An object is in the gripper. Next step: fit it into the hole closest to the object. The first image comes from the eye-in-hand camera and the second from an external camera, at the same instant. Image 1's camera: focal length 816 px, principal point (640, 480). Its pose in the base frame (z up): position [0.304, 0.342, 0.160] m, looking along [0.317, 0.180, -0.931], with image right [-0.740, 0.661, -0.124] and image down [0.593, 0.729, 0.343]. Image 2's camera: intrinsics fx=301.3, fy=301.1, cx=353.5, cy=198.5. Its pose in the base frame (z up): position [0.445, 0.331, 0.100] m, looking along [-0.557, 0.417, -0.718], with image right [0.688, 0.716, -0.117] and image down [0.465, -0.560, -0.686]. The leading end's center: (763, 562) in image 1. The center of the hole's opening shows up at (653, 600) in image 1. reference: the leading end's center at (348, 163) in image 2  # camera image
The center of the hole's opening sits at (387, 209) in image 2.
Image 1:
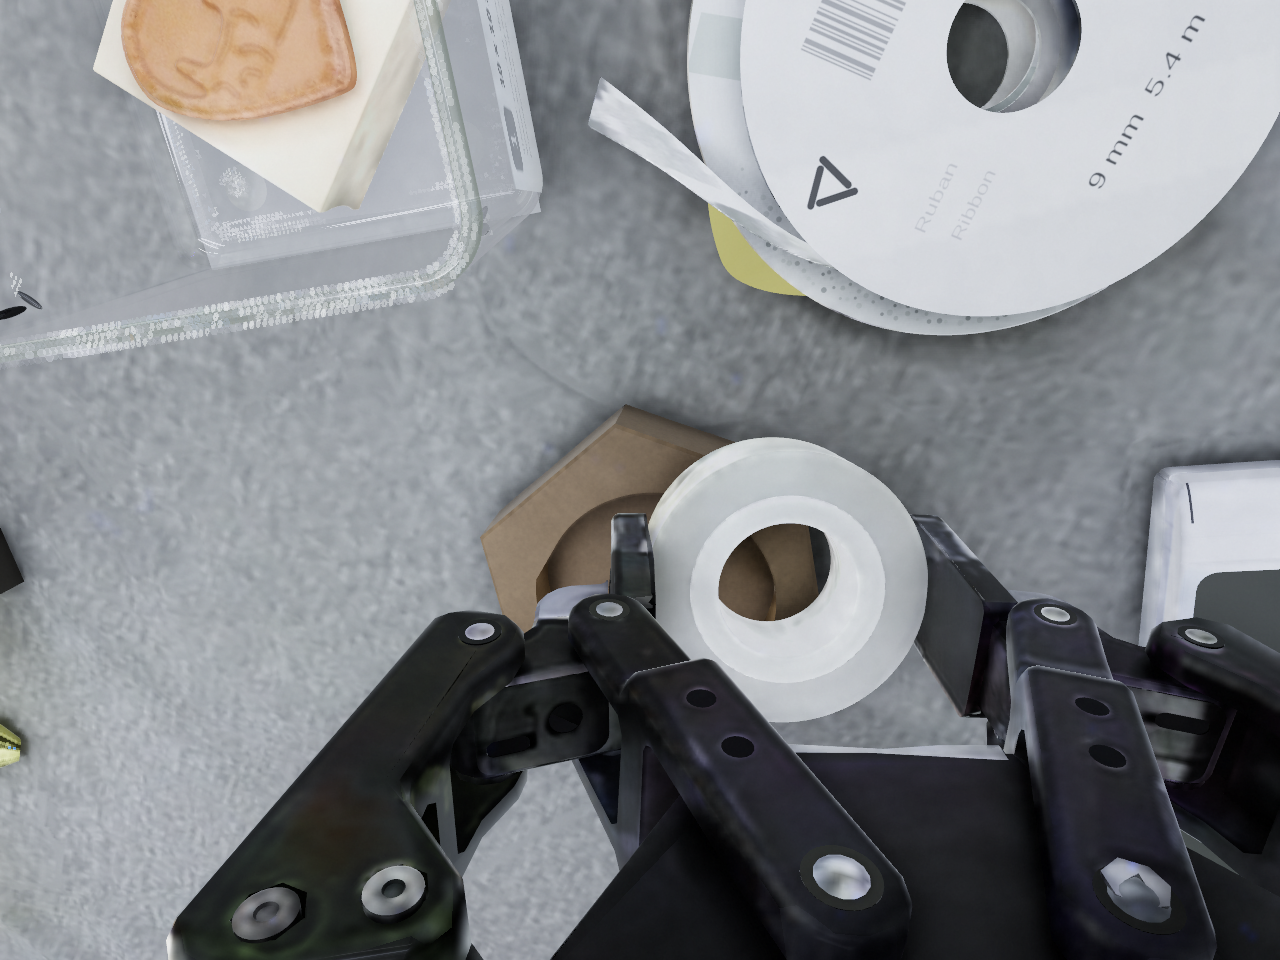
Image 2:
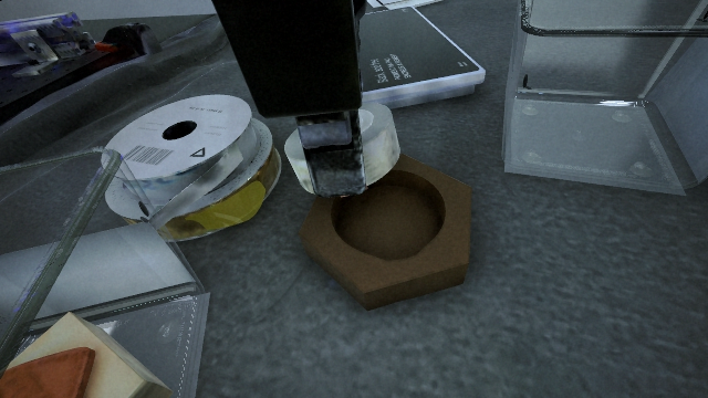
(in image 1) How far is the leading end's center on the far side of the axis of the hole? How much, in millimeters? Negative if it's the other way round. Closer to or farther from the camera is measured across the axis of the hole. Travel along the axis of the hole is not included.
-18
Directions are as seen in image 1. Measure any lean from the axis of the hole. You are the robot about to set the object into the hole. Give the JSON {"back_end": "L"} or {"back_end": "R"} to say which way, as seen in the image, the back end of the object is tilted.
{"back_end": "R"}
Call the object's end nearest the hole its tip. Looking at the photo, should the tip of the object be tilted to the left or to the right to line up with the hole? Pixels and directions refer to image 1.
To the right.
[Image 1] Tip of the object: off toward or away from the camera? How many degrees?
Away, 11°
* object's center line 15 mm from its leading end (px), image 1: (777, 583)
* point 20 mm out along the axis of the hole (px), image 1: (643, 646)
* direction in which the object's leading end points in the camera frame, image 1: [-0.03, -0.18, 0.98]
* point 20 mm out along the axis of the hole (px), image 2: (385, 177)
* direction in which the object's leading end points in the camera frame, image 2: [0.29, 0.76, 0.58]
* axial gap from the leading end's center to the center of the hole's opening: 10 mm
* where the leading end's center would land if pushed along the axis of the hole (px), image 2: (351, 178)
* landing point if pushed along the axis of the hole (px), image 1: (762, 541)
